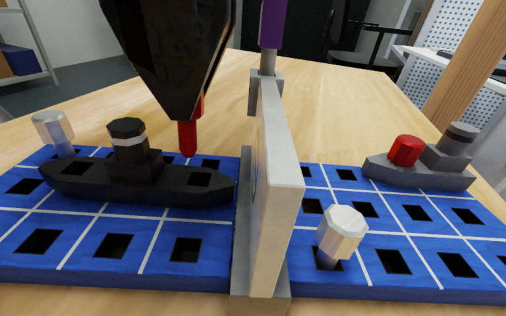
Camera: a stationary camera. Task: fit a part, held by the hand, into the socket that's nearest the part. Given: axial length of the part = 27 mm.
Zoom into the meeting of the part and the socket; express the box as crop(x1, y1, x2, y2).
crop(150, 100, 260, 210)
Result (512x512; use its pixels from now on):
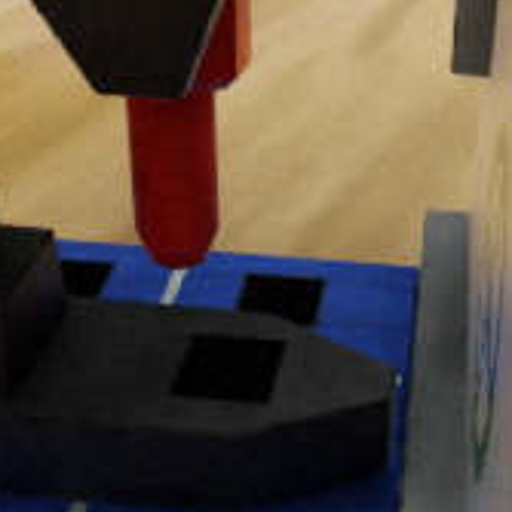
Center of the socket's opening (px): (229, 367)
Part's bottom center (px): (179, 259)
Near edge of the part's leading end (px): (180, 274)
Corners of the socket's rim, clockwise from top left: (193, 332), (287, 341), (268, 405), (166, 395)
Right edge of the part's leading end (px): (212, 258)
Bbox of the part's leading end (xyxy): [145, 245, 212, 274]
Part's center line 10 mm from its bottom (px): (173, 141)
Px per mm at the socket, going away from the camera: 8.3
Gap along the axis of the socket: 6 mm
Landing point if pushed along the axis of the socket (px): (184, 315)
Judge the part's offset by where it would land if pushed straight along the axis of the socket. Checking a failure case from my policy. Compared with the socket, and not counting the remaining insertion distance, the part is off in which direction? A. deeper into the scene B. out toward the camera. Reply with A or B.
A
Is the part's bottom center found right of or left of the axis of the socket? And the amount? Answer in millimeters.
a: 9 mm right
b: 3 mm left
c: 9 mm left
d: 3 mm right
b
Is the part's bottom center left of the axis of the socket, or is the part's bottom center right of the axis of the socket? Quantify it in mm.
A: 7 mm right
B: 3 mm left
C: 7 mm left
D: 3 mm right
B
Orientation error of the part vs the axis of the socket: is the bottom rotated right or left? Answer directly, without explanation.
Left
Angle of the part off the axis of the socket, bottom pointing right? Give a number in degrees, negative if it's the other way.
-2
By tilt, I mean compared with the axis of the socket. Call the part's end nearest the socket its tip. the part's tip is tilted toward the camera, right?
yes
